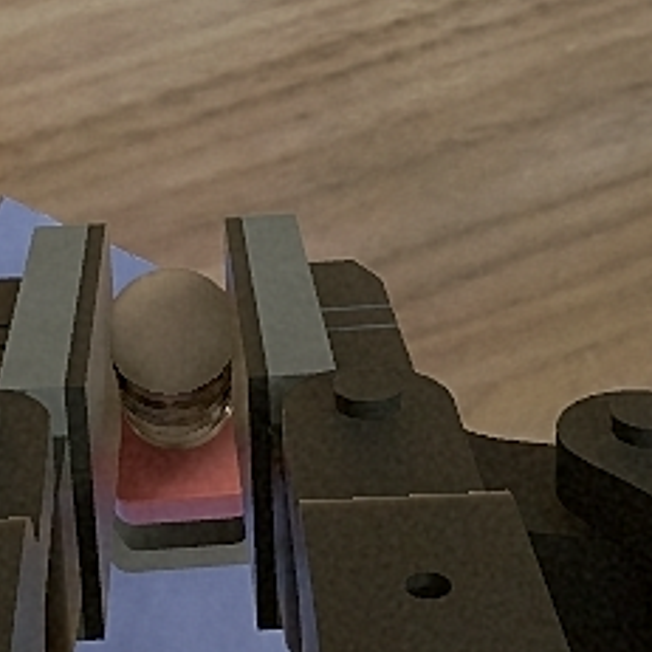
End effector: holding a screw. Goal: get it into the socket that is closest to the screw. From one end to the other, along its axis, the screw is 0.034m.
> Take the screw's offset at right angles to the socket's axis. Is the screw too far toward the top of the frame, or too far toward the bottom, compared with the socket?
Too far toward the bottom
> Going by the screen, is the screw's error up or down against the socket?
The error is down on the screen.
